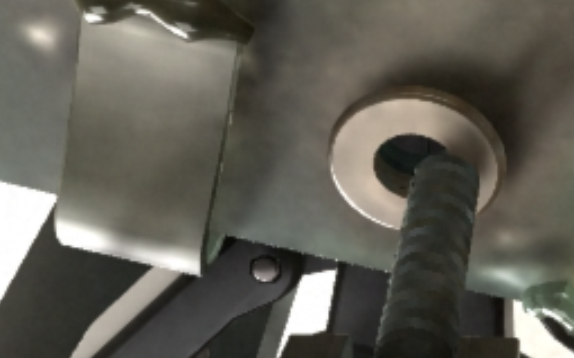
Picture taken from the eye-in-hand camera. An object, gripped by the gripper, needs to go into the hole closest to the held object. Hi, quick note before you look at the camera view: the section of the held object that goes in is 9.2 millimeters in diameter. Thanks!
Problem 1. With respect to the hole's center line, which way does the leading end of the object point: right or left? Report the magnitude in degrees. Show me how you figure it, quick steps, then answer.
Leading end at [446, 177]
30 mm back along its center line: [416, 341]
If it were straight, that would be at [414, 341]
The difference has a component of 2.6 px right
At about 8.71 px/mm, that's 2.6 / 8.71 = 0.3 mm
Its back end leans asin(0.3 / 30) = 1° that way, so its leading end points left
Answer: 1° left
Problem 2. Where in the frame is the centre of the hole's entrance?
[414, 167]
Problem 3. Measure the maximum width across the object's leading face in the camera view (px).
68
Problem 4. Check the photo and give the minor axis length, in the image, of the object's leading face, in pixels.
53
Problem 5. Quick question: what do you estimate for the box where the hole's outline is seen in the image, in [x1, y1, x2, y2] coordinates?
[373, 133, 456, 199]
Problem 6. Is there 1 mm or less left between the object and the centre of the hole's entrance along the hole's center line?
yes
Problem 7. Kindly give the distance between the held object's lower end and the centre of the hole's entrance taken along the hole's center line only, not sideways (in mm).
0.4
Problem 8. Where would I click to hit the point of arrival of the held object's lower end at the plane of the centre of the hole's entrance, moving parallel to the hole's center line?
[447, 175]
